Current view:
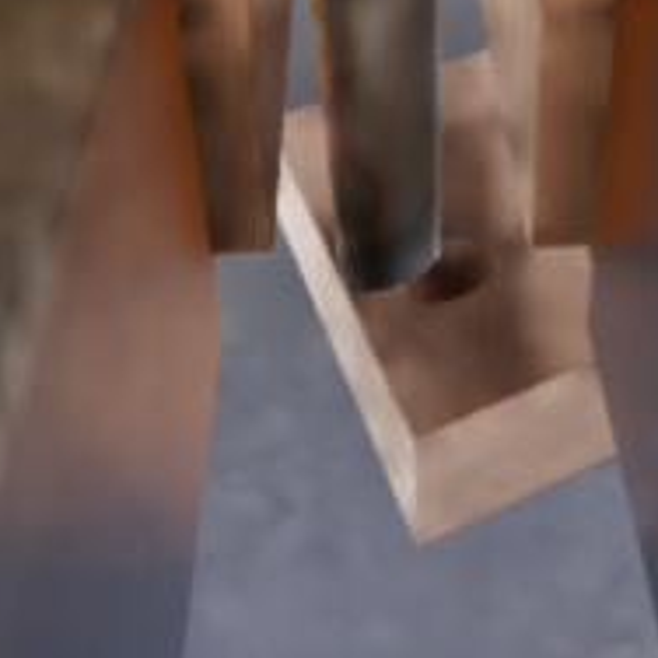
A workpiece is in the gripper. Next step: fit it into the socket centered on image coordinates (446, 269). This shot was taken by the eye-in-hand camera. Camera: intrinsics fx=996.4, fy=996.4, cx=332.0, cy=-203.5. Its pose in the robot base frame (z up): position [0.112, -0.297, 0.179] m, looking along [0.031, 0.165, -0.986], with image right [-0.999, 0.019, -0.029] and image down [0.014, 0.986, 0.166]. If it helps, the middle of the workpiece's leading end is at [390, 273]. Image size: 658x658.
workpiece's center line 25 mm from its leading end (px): [383, 78]

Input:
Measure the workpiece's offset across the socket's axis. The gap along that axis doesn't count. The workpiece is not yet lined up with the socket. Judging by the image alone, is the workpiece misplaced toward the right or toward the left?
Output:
Toward the left

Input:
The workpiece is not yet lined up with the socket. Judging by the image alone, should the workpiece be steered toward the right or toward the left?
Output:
Toward the right
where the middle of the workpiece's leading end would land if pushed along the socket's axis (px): [395, 389]

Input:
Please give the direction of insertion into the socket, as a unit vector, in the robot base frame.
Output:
[-0.03, 0.96, -0.28]

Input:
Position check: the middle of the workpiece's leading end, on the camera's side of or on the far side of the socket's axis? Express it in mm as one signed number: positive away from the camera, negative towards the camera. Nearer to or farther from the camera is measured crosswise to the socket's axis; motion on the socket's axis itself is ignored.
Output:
-15.7

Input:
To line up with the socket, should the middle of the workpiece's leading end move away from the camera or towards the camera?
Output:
away
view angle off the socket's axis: 39 degrees

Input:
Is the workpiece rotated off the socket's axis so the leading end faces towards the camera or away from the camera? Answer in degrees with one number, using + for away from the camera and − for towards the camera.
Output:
-3
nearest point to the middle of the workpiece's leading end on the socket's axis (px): [446, 158]

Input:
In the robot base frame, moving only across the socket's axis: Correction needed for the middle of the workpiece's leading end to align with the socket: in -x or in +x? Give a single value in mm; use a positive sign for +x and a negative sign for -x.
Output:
-7.0
